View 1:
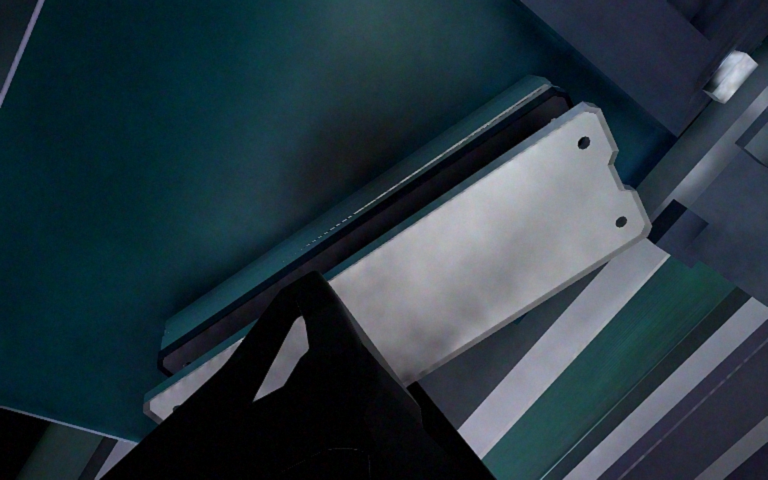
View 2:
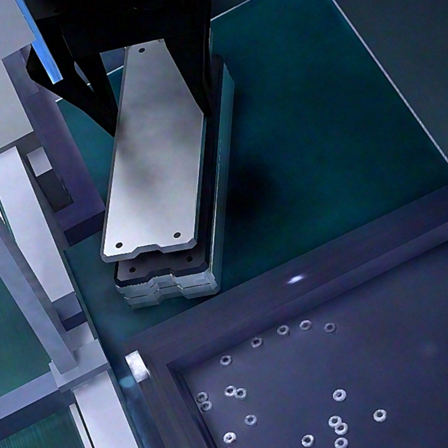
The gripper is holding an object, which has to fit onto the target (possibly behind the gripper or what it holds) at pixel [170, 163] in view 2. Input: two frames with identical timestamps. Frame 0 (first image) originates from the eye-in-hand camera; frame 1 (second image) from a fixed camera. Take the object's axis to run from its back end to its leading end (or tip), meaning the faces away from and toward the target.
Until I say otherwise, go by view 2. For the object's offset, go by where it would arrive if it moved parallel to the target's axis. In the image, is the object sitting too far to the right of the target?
Yes
